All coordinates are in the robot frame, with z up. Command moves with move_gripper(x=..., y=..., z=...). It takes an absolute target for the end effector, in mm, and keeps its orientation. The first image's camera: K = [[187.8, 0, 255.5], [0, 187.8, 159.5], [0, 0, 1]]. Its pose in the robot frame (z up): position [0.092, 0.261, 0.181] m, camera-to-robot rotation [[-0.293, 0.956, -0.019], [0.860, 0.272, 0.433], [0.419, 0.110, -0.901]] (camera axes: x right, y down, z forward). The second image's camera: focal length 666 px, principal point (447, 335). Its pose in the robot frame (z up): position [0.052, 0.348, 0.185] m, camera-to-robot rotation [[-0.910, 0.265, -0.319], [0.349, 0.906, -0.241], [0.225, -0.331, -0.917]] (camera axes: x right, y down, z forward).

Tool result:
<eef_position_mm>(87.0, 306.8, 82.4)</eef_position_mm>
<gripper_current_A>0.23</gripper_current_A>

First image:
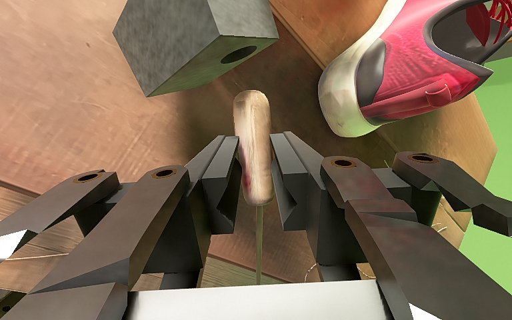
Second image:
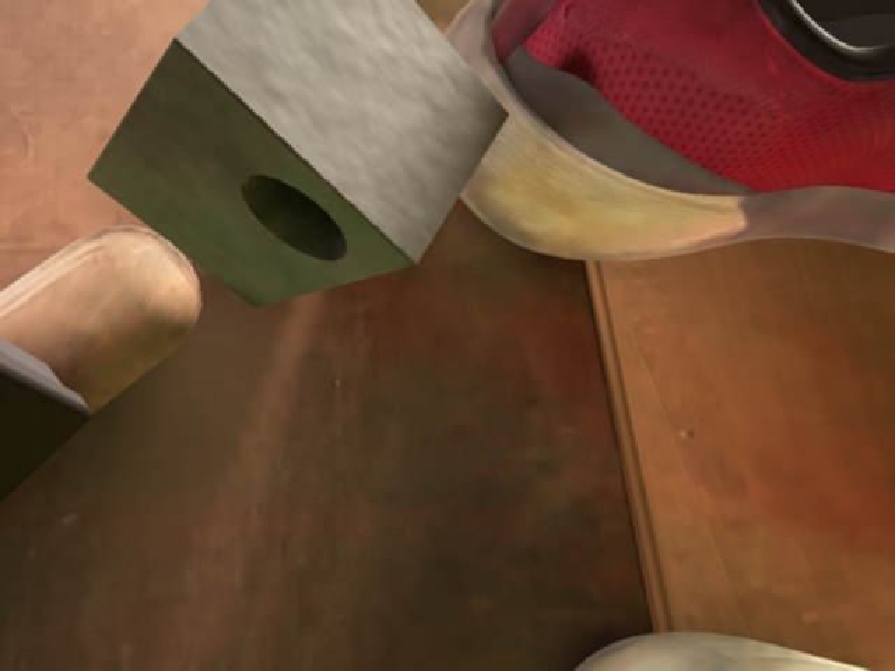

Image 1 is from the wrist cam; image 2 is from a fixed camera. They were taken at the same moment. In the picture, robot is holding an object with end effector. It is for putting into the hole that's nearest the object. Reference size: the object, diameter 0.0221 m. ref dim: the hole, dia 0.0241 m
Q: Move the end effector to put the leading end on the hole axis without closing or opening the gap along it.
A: move_gripper(x=81.7, y=312.8, z=69.3)
